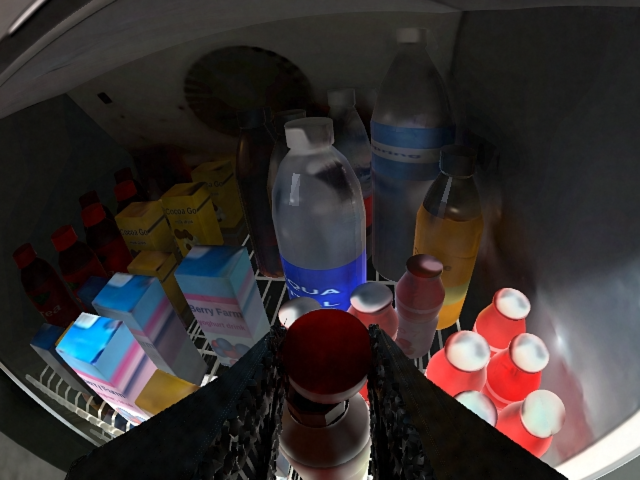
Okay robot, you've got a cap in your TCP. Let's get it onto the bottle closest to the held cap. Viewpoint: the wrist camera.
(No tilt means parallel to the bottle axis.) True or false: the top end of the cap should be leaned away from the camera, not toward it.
True

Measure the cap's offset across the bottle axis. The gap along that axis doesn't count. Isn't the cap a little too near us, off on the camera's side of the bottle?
No

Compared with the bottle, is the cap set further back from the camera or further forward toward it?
Further back

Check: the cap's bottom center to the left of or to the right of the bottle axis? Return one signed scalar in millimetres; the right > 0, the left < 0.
6.7

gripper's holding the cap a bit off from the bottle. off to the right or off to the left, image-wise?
to the right
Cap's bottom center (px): (328, 361)
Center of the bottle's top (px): (314, 388)
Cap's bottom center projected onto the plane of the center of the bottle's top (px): (331, 382)
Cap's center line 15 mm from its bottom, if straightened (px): (324, 336)
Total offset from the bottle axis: 6.8 mm
